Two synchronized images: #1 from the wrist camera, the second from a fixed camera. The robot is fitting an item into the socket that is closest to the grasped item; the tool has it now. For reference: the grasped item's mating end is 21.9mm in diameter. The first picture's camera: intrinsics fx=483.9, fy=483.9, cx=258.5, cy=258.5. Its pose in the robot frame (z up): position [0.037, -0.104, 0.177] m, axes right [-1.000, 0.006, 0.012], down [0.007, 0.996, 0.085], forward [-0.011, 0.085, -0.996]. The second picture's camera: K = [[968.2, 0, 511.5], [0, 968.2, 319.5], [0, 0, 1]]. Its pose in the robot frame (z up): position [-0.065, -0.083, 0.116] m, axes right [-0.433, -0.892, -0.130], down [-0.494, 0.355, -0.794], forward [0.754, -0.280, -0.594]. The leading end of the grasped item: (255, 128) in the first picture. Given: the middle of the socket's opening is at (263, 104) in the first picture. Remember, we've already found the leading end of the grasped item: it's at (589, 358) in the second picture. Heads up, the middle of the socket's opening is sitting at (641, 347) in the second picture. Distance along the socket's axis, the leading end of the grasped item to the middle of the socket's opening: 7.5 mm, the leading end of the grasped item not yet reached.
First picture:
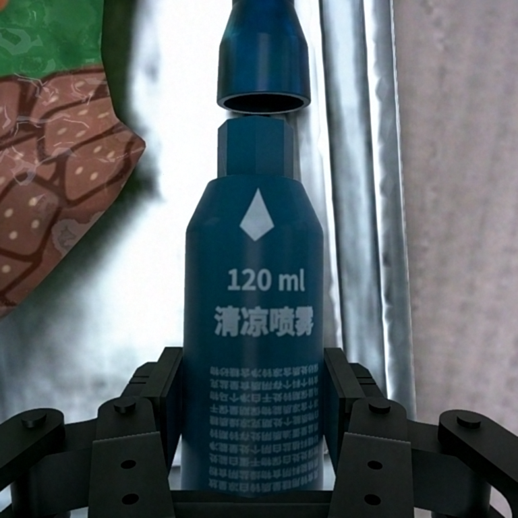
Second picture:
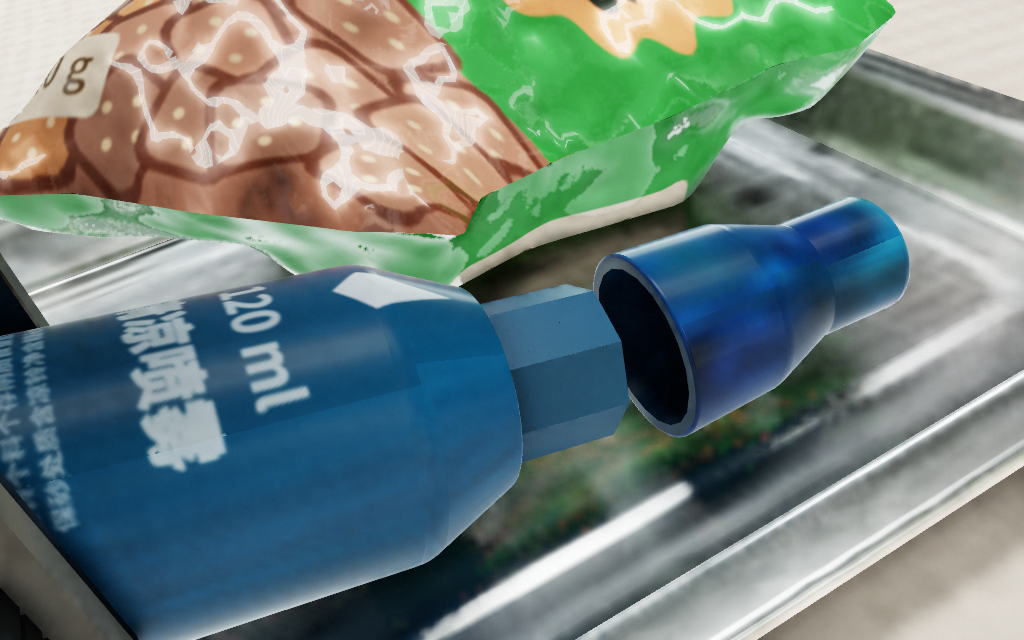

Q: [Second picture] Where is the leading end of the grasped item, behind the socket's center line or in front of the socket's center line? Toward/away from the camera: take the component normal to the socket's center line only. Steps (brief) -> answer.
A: The second picture: leading end at (589, 358), socket at (641, 347)
The first picture: leading end at (255, 128), socket at (263, 104)
Let g be the gap along the axis, d the offset away from the second picture's camera, and s the offset downward in the second picture
s ≈ -1.5 mm
In the second picture it looks 7.7 mm out along the axis: 0.92 g + 0.39 d = 7.7
In the first picture it looks -2.6 mm across the axis (right is positive): -0.75 d + 0.66 s = -2.6
Solving: g = 7.5 mm, d = 2.1 mm
So: behind
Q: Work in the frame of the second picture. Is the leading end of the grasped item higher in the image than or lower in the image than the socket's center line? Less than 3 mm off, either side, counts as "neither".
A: neither
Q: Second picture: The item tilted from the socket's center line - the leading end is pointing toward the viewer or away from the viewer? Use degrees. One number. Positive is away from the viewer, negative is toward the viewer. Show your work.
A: If it were straight, the item would be seen about 70° from end-on
It's seen about 65° from end-on
Its rear end leans 70 - 65 = 5° toward the viewer, so its leading end points away from the viewer
So: 5
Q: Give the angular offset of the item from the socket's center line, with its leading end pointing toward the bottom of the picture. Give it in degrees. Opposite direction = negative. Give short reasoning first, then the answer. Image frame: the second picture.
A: Leading end at (589, 358)
50 mm back along its center line: (253, 448)
If it were straight, that would be at (266, 493)
The difference has a component of 46.7 px toward the top of the picture
At about 7.53 px/mm, that's 46.7 / 7.53 = 6.2 mm
Its rear end leans asin(6.2 / 50) = 7° that way, so its leading end points toward the bottom of the picture
So: 7
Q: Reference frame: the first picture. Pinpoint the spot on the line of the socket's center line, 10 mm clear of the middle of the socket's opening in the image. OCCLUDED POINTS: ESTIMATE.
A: (263, 136)
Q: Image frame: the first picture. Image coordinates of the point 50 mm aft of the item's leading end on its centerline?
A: (253, 289)
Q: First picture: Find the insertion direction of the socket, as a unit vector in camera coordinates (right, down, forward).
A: [-0.01, -1.00, -0.08]
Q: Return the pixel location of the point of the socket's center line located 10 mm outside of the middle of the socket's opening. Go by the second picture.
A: (582, 372)
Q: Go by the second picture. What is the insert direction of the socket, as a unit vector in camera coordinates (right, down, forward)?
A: [0.89, -0.35, 0.28]
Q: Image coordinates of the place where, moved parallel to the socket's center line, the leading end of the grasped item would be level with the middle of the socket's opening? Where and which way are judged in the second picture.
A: (632, 340)
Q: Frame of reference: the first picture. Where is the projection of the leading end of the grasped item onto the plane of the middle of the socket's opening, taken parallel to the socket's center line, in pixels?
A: (255, 104)
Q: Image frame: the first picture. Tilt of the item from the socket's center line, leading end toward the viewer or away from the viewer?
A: away
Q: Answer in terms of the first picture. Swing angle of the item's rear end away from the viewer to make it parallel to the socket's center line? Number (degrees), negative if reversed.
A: 9
